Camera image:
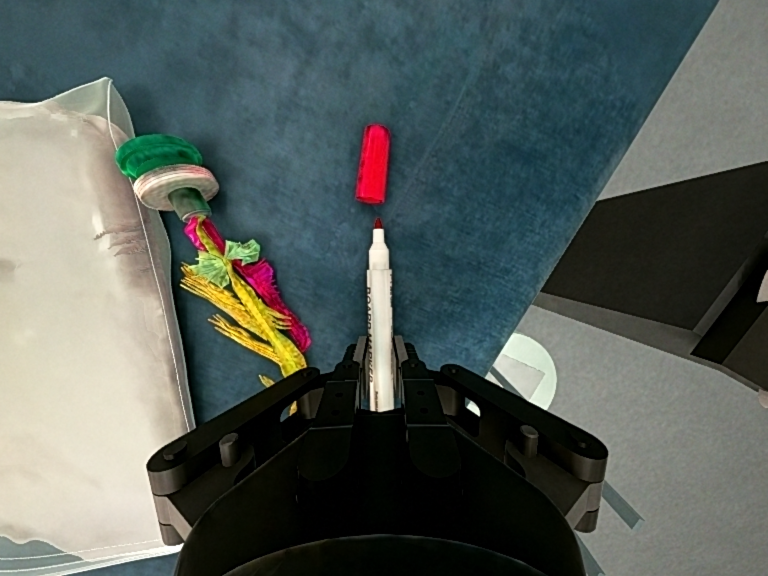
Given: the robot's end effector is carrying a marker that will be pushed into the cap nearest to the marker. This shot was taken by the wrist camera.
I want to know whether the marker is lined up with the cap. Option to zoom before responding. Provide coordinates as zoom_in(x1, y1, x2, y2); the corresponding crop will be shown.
zoom_in(320, 180, 420, 280)
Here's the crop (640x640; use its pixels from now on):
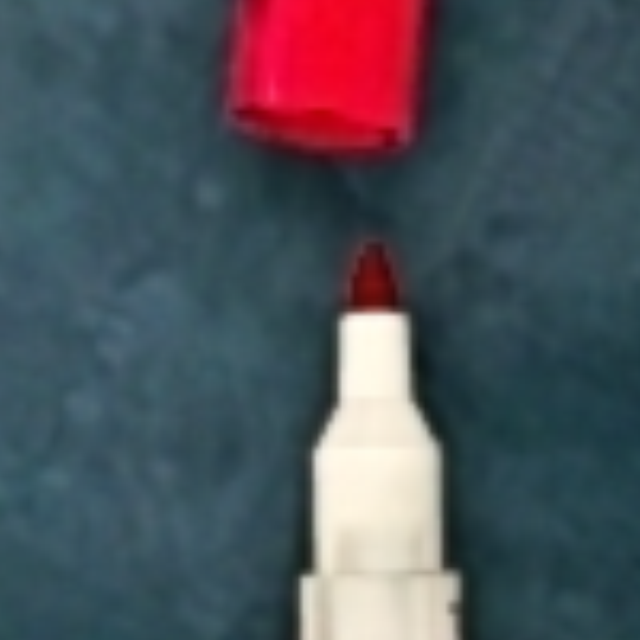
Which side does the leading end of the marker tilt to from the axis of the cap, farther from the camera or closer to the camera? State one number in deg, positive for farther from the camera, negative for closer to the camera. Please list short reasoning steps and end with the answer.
If it were straight, the marker would be seen about 82° from end-on
It's seen about 78° from end-on
Its tail end leans 82 - 78 = 4° closer to the camera, so its leading end points farther from the camera
So: 4
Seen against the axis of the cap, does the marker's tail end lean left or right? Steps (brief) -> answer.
Leading end at [372, 243]
30 mm back along its center line: [378, 553]
If it were straight, that would be at [336, 550]
The difference has a component of 41.6 px right
At about 10.03 px/mm, that's 41.6 / 10.03 = 4.1 mm
Its tail end leans asin(4.1 / 30) = 8° that way, so its leading end points left
So: Right
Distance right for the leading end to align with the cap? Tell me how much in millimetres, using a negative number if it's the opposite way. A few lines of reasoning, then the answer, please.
Leading end at [372, 243], cap at [319, 130]
Gap along the axis ≈ 9.3 mm
Pushed straight in, it lands at [384, 144]
Its miss has a component of 65.6 px right
Scale that way ≈ 10.52 px/mm
Offset = 65.6 / 10.52 = 6.2 mm
So: -6.2
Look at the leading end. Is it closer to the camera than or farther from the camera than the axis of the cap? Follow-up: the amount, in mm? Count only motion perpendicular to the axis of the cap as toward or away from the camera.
Unclear from this view: somewhere between 8.0 mm closer and 5.0 mm farther. A closer look or another angle would help.
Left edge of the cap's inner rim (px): [251, 120]
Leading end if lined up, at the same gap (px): [308, 231]
